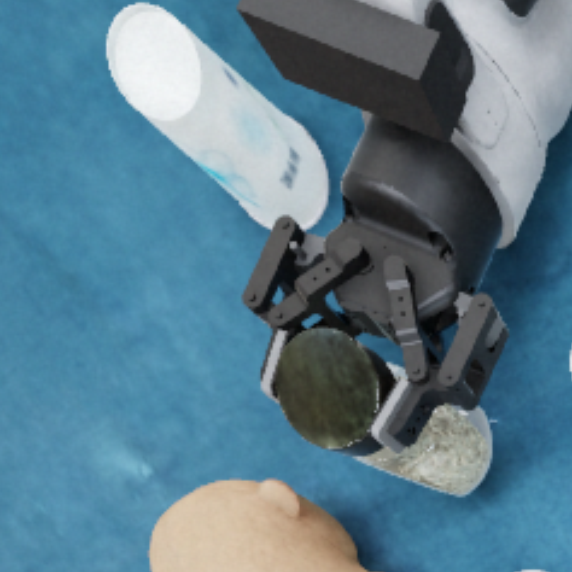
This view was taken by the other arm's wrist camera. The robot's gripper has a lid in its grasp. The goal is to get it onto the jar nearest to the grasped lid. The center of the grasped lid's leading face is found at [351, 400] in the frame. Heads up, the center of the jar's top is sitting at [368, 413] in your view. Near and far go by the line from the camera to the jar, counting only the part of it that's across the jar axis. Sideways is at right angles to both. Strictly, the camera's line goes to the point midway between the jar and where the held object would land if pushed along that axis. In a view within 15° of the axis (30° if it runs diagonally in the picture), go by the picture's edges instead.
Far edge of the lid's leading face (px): [303, 379]
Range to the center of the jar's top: 41.9 cm
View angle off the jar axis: 35°
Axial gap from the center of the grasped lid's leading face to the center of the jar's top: 9 mm
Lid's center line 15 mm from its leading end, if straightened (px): [332, 392]
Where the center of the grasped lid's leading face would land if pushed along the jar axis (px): [362, 405]
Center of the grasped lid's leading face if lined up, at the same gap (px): [358, 408]
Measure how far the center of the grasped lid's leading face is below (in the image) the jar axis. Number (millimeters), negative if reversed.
-3
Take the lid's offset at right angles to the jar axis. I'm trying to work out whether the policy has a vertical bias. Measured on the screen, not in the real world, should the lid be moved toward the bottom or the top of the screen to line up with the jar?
Bottom
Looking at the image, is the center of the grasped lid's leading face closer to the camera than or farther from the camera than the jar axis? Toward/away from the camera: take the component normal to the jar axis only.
Farther
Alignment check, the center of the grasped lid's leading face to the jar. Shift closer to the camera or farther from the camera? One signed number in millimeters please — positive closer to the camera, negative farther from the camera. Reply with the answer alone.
5
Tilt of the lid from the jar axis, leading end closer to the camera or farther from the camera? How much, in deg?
Closer, 5°
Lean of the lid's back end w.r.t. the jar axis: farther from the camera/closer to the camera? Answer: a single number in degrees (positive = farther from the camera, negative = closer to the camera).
5
